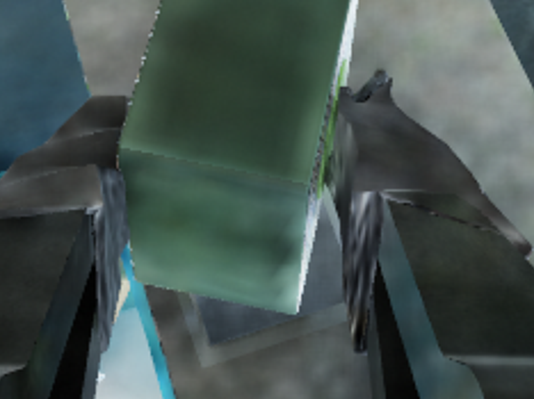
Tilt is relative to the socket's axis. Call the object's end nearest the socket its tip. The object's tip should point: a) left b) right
b
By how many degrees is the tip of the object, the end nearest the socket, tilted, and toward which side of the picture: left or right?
7° to the left
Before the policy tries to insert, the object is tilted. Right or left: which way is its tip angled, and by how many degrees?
Left, 7 degrees
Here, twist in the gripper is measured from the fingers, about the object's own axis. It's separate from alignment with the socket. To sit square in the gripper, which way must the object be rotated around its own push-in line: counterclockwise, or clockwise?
It must be rotated counterclockwise, by 12 degrees.
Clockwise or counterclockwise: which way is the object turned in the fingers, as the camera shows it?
clockwise
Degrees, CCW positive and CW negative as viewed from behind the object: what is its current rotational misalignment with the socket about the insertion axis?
-29°
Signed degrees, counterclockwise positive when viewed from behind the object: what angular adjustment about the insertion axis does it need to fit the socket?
+29
